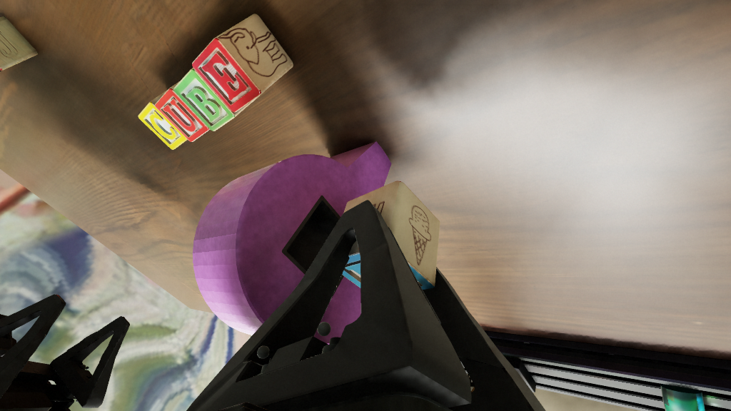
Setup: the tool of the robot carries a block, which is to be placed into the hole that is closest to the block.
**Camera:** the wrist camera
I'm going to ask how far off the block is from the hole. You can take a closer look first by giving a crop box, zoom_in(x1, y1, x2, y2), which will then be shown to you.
zoom_in(210, 161, 460, 411)
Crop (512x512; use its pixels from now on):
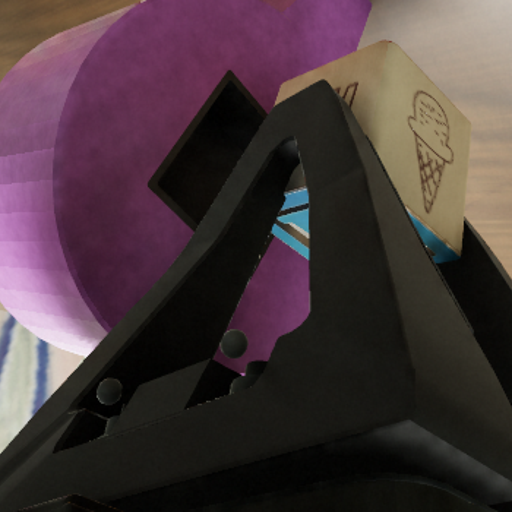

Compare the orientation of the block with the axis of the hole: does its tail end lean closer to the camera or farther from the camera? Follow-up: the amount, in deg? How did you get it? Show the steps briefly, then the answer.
If it were straight, the block would be seen about 46° from end-on
It's seen about 50° from end-on
Its tail end leans 50 - 46 = 4° farther from the camera, so its leading end points closer to the camera
Answer: Farther, 4 degrees

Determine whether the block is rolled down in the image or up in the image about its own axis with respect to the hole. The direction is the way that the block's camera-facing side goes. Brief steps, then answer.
Across its leading end, its midline runs from (290, 248) to (321, 125)
Matched to the hole, that would run from (283, 242) to (327, 131)
So it's rolled about 8° down in the image
Answer: Down

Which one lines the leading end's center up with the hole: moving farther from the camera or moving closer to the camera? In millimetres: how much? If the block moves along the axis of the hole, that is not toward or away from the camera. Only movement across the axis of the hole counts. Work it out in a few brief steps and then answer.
Leading end at (307, 182), hole at (238, 174)
Gap along the axis ≈ 21.5 mm
Pushed straight in, it lands at (238, 187)
Its miss has a component of 0.5 px closer to the camera
Scale that way ≈ 3.39 px/mm
Offset = 0.5 / 3.39 = 0.1 mm
Answer: Farther, 0.1 mm

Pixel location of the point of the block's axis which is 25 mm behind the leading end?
(406, 152)

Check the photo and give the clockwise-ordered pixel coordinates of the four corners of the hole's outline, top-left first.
(230, 79), (305, 167), (246, 273), (156, 183)

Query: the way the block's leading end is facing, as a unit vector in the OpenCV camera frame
[-0.74, 0.30, 0.60]

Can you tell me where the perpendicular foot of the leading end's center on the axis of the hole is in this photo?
(306, 169)
